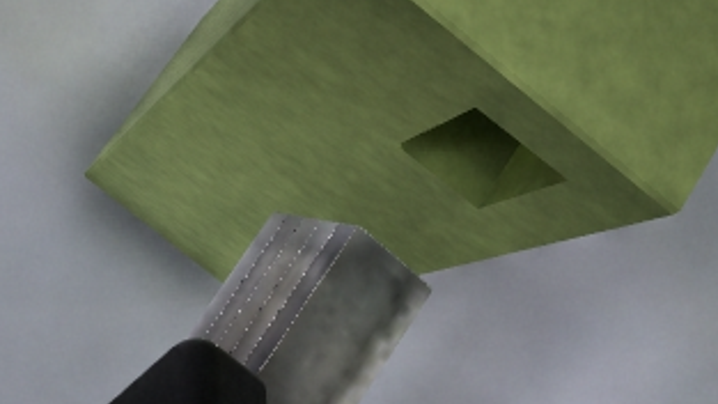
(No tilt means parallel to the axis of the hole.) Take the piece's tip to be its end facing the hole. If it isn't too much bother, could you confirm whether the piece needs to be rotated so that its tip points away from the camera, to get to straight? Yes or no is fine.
Yes
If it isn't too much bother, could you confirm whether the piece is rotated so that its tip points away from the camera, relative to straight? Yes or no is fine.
No
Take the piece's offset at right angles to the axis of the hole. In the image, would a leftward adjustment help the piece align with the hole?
No
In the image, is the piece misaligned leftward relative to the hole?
Yes
